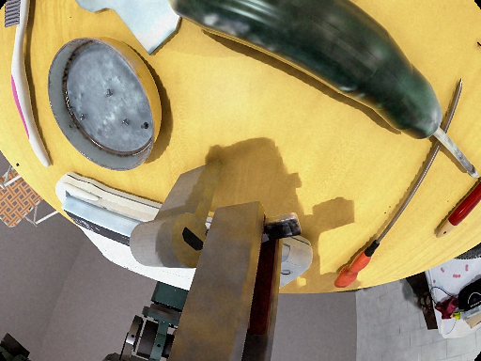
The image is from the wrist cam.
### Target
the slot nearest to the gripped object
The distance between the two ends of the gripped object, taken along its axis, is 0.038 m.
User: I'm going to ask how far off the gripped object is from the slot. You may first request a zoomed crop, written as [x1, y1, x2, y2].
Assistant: [130, 160, 310, 340]
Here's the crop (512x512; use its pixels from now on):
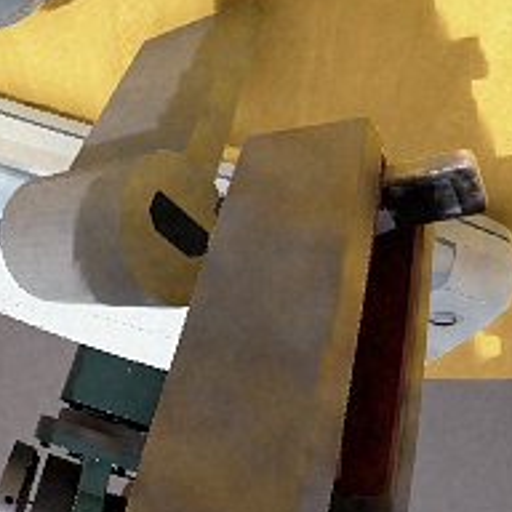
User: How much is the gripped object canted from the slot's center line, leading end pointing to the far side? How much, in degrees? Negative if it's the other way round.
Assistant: -5
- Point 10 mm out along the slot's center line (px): (230, 222)
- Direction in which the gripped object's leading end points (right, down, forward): [-0.90, 0.25, 0.37]
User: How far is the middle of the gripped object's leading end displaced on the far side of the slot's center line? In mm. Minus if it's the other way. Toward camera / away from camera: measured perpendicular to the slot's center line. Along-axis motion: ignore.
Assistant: 4.3
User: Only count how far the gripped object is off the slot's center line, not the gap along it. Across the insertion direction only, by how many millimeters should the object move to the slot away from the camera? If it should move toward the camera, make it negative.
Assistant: -4.3 mm
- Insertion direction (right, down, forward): [-0.86, 0.25, 0.45]
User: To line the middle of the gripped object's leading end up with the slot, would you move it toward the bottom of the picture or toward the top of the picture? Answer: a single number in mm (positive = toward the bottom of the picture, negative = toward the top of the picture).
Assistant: -0.3
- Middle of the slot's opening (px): (179, 228)
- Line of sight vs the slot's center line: 47°
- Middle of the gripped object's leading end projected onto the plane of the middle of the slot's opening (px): (198, 228)
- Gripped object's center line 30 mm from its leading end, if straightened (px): (420, 196)
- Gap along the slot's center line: 6.7 mm
